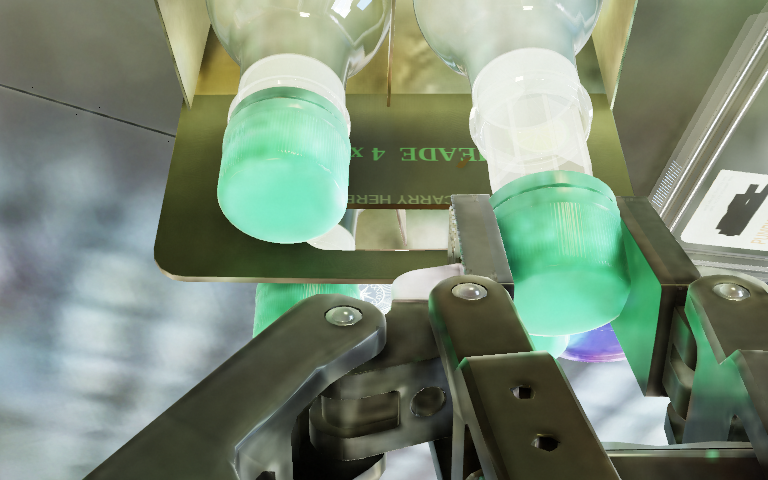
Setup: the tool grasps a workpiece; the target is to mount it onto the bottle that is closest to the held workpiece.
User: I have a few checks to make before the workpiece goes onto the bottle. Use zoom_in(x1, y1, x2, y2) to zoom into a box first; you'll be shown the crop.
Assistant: zoom_in(480, 110, 720, 350)
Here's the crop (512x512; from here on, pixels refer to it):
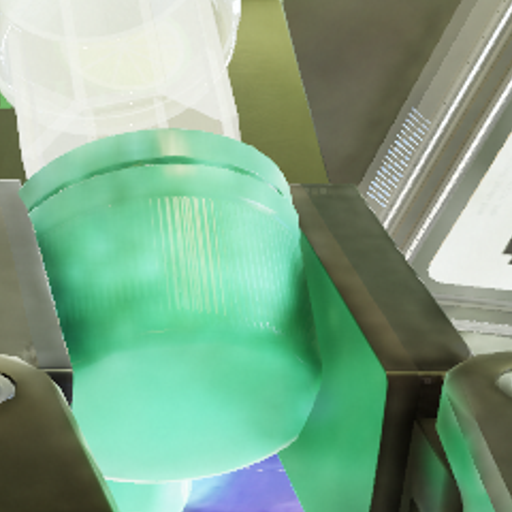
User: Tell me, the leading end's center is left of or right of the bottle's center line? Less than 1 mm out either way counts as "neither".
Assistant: neither
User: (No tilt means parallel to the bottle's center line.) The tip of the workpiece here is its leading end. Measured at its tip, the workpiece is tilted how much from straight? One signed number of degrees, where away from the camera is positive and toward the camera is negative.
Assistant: -5°
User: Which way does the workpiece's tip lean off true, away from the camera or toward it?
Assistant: Toward
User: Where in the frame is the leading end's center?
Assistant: (146,217)
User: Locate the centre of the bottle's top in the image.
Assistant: (133,165)
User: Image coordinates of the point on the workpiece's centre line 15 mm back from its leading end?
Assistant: (165,357)
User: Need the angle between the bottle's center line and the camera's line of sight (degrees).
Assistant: 47
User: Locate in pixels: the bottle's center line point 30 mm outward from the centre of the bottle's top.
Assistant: (181,429)
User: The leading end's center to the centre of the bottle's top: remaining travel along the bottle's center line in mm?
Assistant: 6.9 mm
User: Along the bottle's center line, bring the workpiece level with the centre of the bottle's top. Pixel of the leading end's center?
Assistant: (136,162)
